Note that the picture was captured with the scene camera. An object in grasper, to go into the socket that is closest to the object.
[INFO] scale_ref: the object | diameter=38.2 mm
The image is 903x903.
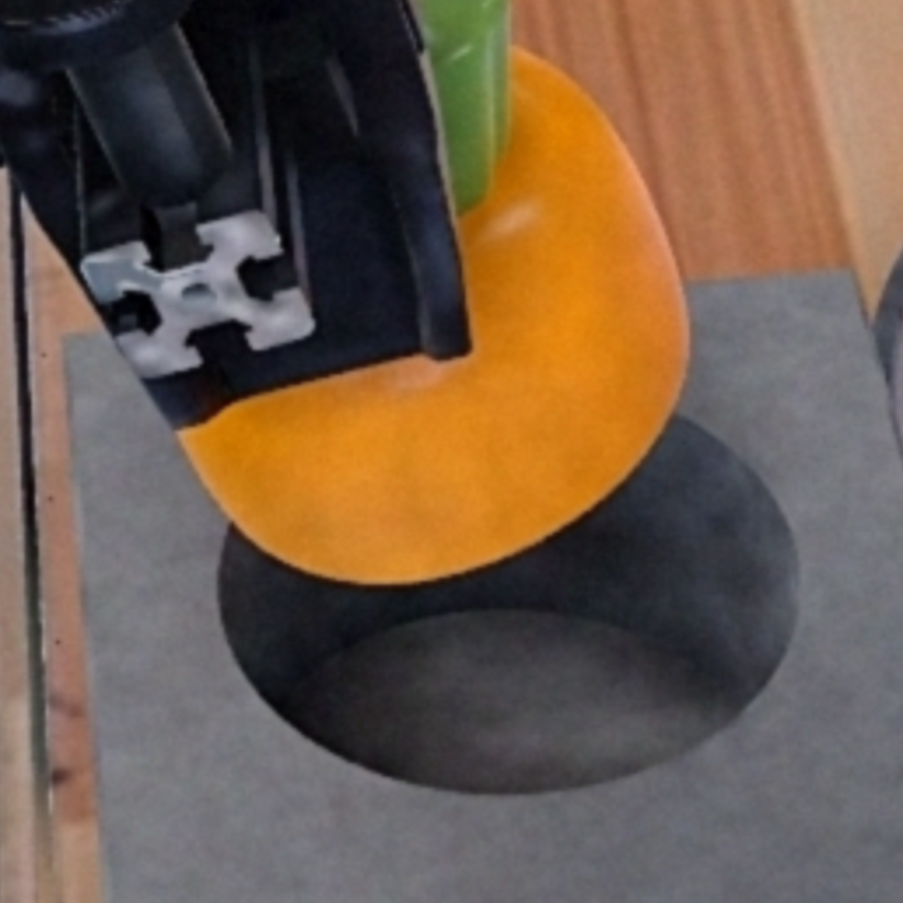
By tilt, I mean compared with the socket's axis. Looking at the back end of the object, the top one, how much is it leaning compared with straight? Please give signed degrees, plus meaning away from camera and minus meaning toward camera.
-5°

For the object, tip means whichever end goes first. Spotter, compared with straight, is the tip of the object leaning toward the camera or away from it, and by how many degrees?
Away from the camera, 5°

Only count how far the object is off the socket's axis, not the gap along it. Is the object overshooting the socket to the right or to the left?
left

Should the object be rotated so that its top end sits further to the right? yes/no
yes

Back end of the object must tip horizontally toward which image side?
Right

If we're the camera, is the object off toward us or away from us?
away from us

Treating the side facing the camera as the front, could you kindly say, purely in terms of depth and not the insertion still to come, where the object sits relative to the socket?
Behind it
